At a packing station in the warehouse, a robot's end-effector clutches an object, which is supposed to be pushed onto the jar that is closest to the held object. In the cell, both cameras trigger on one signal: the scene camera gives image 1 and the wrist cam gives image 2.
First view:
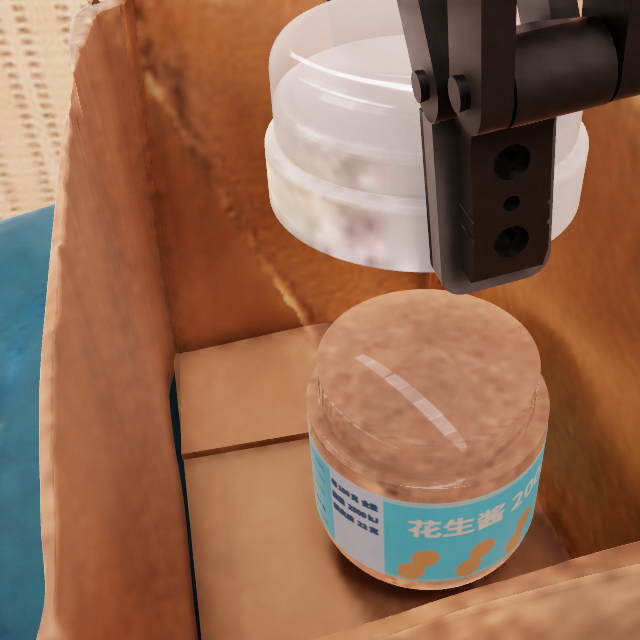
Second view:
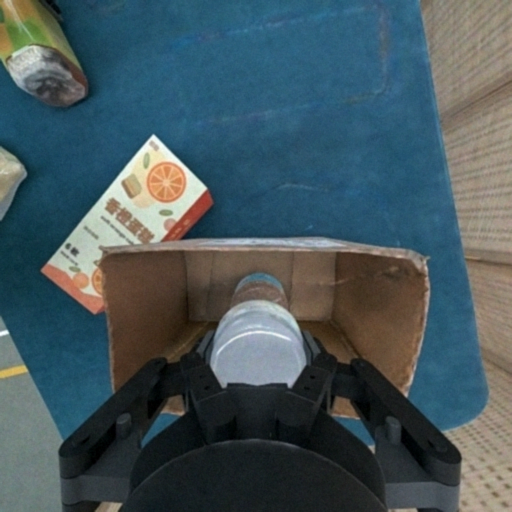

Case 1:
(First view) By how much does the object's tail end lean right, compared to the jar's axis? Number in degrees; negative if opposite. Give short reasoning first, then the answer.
Leading end at (421, 185)
10 mm back along its center line: (422, 146)
If it were straight, that would be at (422, 146)
The difference has a component of 0.8 px right
At about 4.48 px/mm, that's 0.8 / 4.48 = 0.2 mm
Its tail end leans asin(0.2 / 10) = 1° that way, so its leading end points left
Answer: 1

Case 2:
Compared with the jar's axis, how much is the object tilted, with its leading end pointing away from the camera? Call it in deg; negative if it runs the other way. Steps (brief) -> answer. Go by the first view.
Leading end at (421, 185)
10 mm back along its center line: (422, 146)
If it were straight, that would be at (422, 146)
The difference has a component of 0.3 px away from the camera
At about 2.07 px/mm, that's 0.3 / 2.07 = 0.1 mm
Its tail end leans asin(0.1 / 10) = 1° that way, so its leading end points toward the camera
Answer: -1

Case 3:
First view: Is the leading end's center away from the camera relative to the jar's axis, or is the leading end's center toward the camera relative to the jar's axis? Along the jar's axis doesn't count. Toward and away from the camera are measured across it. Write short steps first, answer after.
The first view: leading end at (421, 185), jar at (426, 355)
The second view: leading end at (258, 339), jar at (259, 315)
Let g be the gap along the axis, d the offset away from the first view's camera, and s the offset to the right in the first view
s ≈ -2.2 mm
In the first view it looks 39.4 mm out along the axis: 0.75 g + 0.66 d = 39.4
In the second view it looks -0.6 mm across the axis (right is positive): 0.95 d - 0.31 s = -0.6
Solving: g = 53.7 mm, d = -1.3 mm
Answer: Toward
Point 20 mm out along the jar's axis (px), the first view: (428, 298)
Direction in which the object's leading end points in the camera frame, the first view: [0.04, 0.78, 0.62]
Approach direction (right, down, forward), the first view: [0.06, 0.78, 0.63]
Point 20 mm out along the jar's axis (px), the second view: (259, 323)
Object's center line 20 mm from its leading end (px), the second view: (258, 355)
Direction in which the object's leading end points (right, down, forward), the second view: [0.01, -0.16, 0.99]
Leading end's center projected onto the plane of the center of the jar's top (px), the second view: (258, 312)
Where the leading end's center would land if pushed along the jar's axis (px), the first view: (418, 358)
